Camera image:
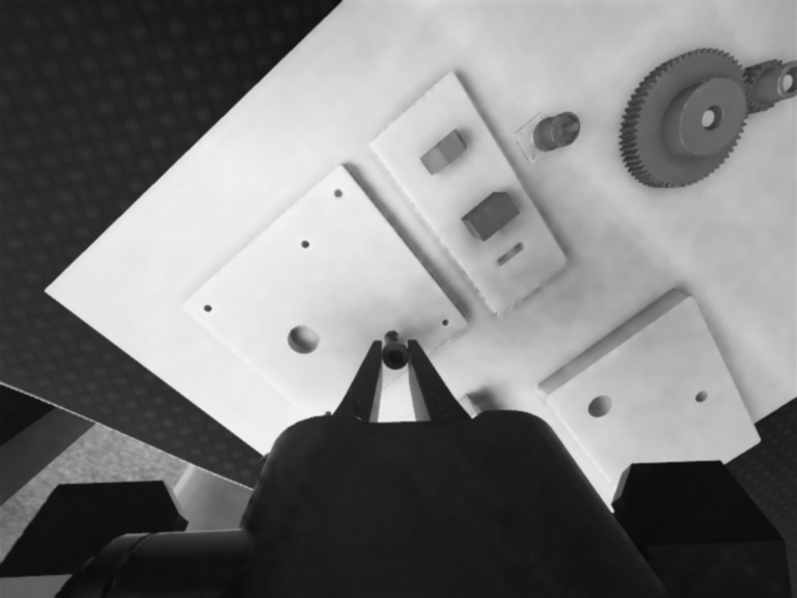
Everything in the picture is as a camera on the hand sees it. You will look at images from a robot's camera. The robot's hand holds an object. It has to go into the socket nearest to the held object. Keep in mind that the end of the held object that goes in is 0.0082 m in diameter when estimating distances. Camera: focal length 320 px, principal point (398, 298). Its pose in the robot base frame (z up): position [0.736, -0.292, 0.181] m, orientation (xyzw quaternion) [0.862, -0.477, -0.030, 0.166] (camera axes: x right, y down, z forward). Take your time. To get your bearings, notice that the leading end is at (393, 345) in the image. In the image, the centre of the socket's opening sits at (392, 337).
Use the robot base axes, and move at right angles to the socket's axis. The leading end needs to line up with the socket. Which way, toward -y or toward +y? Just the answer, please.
+y

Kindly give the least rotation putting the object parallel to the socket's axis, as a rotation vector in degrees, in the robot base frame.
[11, -11, 0]

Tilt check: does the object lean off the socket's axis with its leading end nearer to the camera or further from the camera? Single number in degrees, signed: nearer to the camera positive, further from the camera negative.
-16

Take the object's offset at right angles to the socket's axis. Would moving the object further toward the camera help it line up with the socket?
Yes

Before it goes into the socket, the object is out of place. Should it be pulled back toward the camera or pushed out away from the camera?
Pulled back

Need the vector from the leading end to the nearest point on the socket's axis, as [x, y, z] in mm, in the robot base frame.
[2.2, 2.1, 0.0]

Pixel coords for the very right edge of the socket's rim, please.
(399, 336)

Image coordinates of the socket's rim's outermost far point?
(393, 344)

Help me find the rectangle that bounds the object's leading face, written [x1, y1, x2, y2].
[386, 338, 401, 352]

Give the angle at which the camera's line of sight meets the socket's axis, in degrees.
26

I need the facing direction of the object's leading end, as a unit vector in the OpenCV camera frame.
[-0.04, -0.05, 1.00]

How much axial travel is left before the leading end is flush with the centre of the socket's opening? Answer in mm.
3.5 mm

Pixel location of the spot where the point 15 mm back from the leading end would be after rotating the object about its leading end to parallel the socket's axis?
(396, 358)

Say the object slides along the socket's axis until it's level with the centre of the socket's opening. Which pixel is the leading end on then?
(393, 342)

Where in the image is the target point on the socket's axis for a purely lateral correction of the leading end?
(392, 340)
